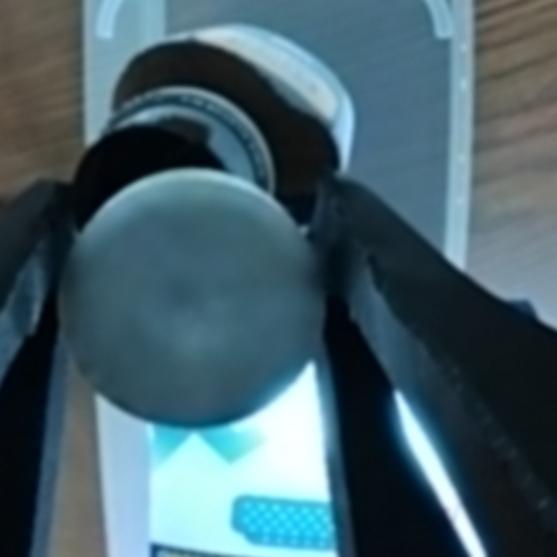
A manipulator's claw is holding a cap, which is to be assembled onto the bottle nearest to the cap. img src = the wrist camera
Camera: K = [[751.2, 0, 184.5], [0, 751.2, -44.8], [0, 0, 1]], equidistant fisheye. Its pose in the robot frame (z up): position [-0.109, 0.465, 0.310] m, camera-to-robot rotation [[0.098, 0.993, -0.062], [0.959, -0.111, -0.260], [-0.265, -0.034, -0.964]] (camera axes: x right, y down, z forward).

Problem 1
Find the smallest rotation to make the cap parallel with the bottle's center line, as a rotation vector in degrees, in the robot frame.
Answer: [16, 10, 0]
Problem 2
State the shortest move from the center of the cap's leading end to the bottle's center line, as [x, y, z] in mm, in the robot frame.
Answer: [-7.9, -7.9, 0.0]
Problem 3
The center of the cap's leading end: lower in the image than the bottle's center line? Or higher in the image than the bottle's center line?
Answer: lower
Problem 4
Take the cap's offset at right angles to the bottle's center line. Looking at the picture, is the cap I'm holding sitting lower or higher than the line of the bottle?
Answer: lower
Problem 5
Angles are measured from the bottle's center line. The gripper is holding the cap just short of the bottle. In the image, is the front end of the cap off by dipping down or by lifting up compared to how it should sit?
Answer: down
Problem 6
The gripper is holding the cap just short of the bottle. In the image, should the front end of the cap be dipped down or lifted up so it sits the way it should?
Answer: up
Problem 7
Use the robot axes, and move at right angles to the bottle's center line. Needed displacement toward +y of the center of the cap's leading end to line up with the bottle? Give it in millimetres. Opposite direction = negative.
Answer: -7.9
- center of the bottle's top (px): (148, 208)
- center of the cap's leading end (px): (192, 284)
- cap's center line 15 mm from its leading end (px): (191, 311)
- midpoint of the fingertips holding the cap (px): (190, 212)
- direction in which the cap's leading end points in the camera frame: [0.01, 0.23, 0.97]
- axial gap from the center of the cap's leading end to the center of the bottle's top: 9.0 mm
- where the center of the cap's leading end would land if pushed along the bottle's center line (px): (208, 260)
